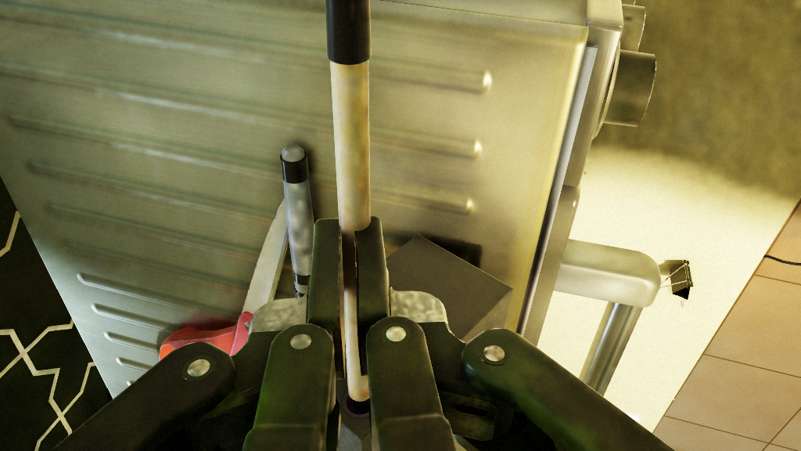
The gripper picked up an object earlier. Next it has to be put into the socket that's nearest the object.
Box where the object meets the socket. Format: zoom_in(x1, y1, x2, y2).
zoom_in(320, 340, 420, 440)
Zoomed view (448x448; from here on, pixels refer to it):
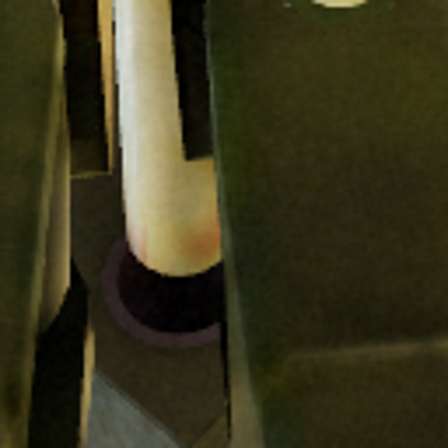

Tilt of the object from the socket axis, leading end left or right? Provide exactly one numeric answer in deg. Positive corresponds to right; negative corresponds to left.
1
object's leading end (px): [181, 232]
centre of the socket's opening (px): [179, 278]
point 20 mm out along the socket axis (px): [177, 115]
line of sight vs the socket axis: 33°
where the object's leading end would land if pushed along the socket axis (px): [181, 282]
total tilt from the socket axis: 2°
